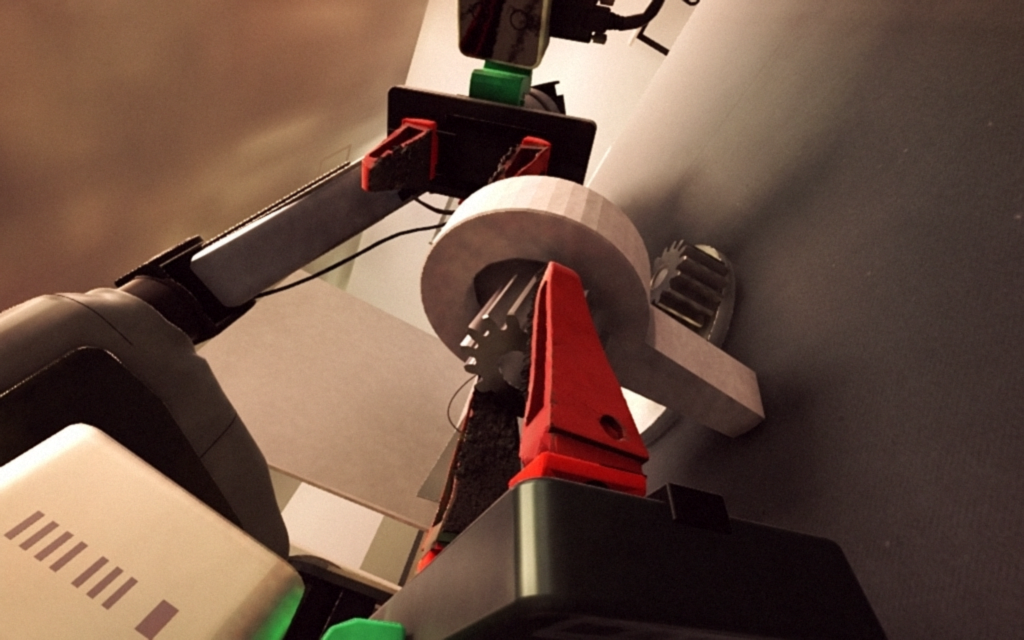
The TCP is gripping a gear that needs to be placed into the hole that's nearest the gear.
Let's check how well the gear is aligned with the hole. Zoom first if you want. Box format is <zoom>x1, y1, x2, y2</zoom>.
<zoom>380, 120, 740, 480</zoom>
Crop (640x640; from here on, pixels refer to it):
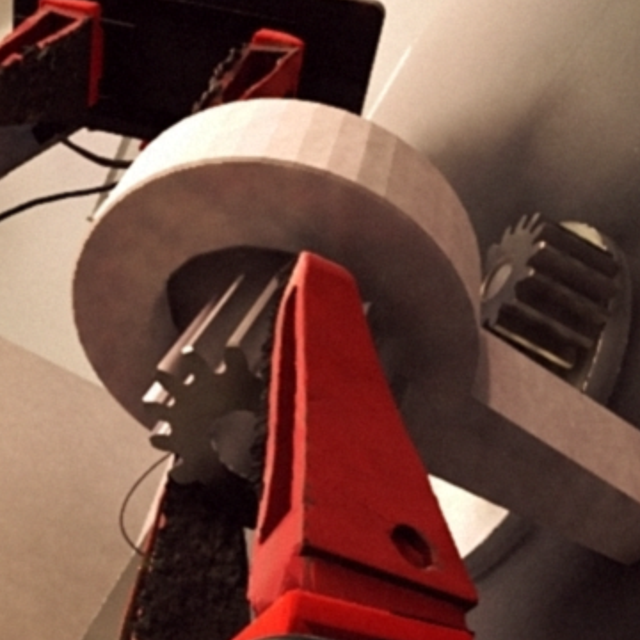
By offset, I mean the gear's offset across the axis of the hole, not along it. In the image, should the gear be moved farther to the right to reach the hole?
No
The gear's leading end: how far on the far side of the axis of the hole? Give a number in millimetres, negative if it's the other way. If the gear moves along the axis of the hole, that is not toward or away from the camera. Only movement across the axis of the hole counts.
-2.2
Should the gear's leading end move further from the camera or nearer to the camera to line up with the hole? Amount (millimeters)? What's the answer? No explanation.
2.2 mm further
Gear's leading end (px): (300, 363)
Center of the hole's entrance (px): (263, 347)
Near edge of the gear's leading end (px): (330, 276)
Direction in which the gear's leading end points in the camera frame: [0.38, -0.56, 0.74]
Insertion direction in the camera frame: [0.24, -0.64, 0.73]
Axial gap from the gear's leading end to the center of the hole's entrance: 3.8 mm
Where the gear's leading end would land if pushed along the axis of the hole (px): (304, 351)
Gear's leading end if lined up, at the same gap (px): (259, 359)
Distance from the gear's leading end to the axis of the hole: 8.2 mm
